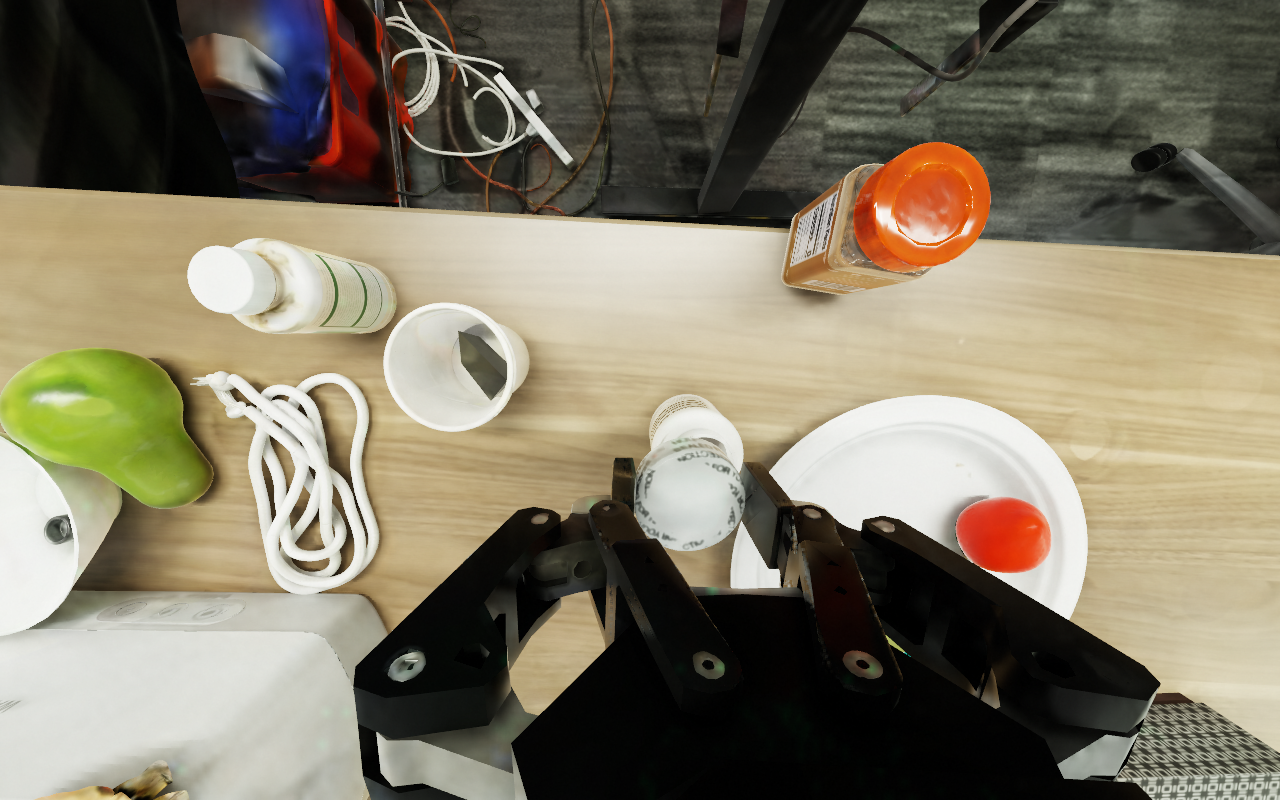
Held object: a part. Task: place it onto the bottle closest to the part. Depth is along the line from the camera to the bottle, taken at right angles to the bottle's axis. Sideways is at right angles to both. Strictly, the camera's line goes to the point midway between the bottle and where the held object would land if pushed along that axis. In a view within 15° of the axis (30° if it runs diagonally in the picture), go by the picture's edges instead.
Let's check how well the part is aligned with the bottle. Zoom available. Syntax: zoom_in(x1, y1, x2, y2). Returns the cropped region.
zoom_in(560, 370, 770, 580)
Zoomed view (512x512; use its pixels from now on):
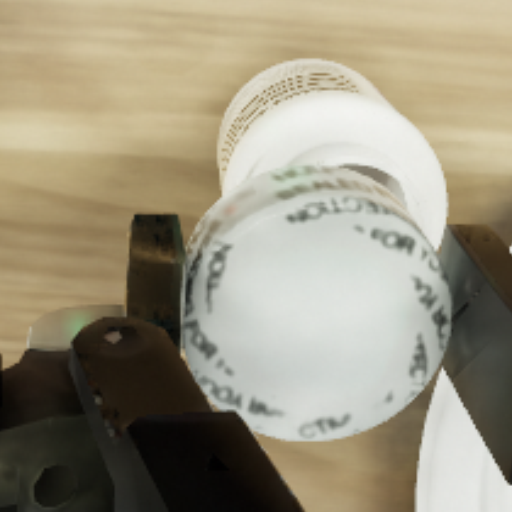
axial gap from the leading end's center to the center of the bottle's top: 30.9 mm
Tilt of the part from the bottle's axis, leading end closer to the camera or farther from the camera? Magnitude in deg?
closer, 8.1 deg
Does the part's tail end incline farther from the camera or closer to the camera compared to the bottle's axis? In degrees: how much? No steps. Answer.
farther, 8.1 deg
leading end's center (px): (302, 275)
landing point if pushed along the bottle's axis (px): (286, 221)
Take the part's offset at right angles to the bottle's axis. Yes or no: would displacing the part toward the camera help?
No
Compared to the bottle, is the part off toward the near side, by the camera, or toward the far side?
Toward the near side, 7.2 mm.
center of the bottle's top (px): (349, 238)
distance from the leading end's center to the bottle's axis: 12.1 mm
